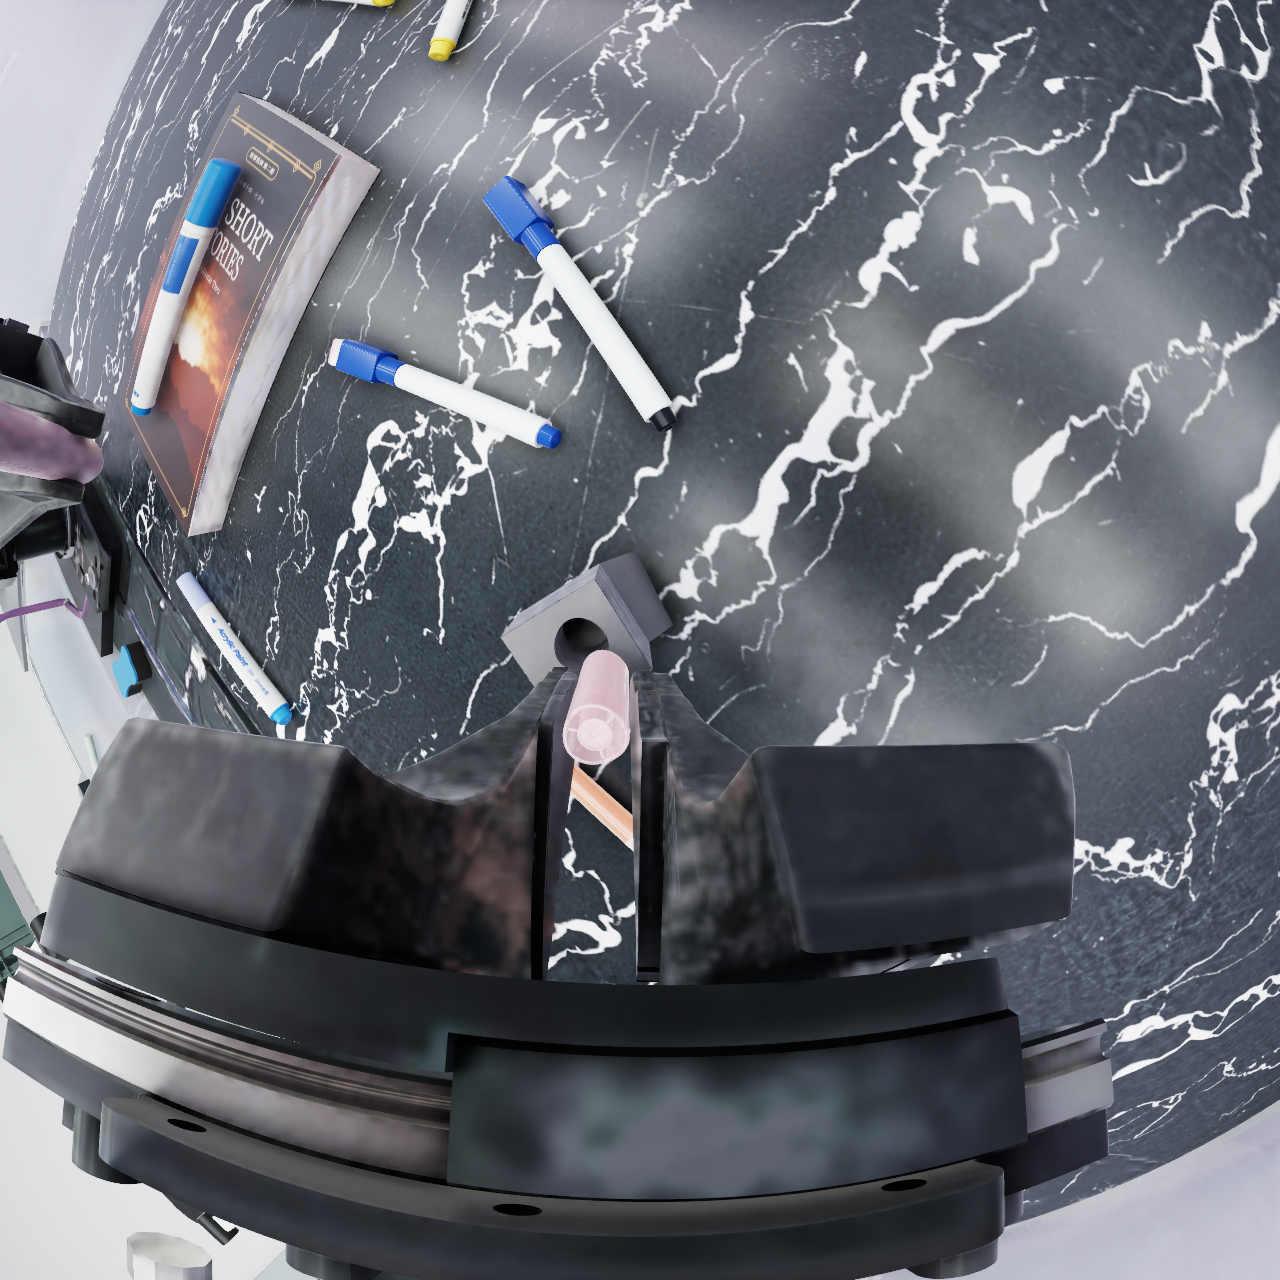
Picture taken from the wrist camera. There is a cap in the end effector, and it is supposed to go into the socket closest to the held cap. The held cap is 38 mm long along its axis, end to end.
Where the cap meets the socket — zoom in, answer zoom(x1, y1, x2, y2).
zoom(510, 590, 680, 760)
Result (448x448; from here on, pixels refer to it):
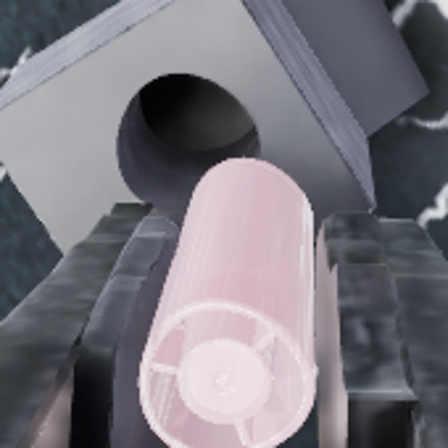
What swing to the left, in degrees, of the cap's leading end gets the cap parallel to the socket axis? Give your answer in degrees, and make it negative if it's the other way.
1
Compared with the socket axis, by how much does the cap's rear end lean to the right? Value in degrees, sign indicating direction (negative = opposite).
-1
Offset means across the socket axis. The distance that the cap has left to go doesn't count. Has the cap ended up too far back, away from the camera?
Yes
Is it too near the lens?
No
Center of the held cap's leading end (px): [248, 218]
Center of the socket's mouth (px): [186, 145]
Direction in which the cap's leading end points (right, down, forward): [-0.01, -0.26, 0.97]
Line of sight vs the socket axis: 16°
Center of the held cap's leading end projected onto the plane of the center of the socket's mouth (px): [249, 210]
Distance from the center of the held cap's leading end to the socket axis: 9 mm
